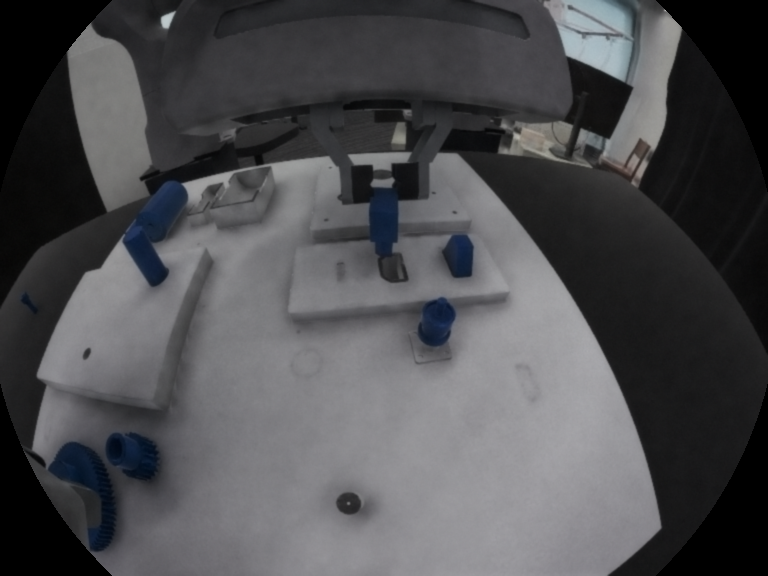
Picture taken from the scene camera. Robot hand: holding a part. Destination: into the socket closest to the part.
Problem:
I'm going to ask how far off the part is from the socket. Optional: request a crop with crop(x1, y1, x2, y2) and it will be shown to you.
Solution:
crop(330, 150, 480, 300)
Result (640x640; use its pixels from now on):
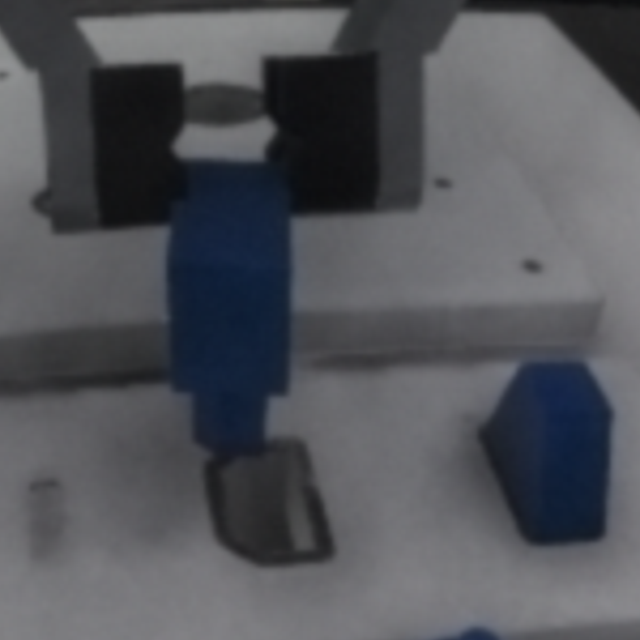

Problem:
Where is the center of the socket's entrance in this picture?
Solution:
[264, 498]

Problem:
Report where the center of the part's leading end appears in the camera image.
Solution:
[228, 405]

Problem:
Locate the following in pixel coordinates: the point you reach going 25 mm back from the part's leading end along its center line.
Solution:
[236, 226]

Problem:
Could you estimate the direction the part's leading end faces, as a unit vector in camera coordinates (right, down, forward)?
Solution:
[-0.03, 0.64, 0.77]

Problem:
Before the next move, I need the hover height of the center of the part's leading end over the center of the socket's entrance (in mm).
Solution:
15.0 mm

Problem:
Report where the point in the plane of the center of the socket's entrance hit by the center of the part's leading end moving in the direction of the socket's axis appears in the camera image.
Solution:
[227, 497]

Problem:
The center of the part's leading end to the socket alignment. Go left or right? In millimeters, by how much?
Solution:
Right, 4.8 mm

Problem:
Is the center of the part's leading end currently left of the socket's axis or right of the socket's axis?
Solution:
Left

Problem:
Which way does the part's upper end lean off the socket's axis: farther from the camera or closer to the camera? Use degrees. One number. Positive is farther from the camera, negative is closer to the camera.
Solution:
-2

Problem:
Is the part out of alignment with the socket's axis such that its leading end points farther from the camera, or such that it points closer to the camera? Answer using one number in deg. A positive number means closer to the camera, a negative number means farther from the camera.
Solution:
-2
